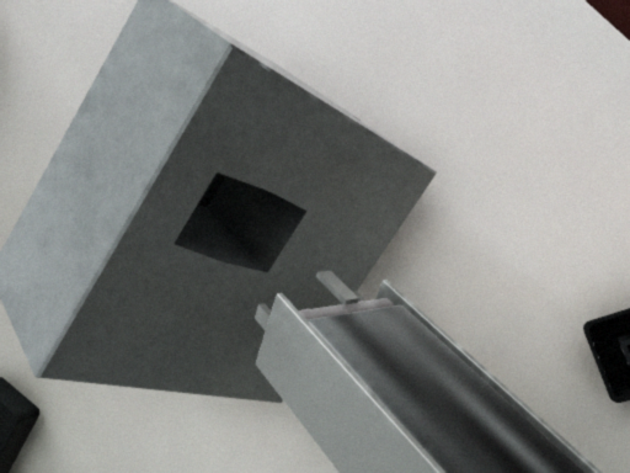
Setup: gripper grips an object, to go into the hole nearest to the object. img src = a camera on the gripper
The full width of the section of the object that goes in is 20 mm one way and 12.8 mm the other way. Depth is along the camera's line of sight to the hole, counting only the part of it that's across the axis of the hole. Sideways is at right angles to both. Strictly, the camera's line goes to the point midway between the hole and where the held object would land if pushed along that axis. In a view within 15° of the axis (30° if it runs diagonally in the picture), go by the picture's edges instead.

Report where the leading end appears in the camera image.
[307, 303]
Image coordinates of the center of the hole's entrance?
[244, 226]
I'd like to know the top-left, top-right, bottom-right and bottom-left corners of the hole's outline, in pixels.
[218, 169], [308, 208], [266, 274], [172, 246]
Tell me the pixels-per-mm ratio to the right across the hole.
6.0
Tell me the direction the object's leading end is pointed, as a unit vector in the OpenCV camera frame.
[-0.55, -0.51, 0.66]
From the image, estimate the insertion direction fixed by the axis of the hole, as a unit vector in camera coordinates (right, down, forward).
[-0.55, -0.51, 0.66]
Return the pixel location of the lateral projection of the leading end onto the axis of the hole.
[313, 297]
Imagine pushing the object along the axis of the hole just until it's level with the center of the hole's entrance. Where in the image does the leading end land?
[239, 231]
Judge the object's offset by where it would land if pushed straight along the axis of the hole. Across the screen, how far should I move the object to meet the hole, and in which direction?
1.2 mm to the right
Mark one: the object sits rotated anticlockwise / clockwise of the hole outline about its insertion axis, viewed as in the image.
anticlockwise
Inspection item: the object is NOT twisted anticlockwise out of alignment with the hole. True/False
False
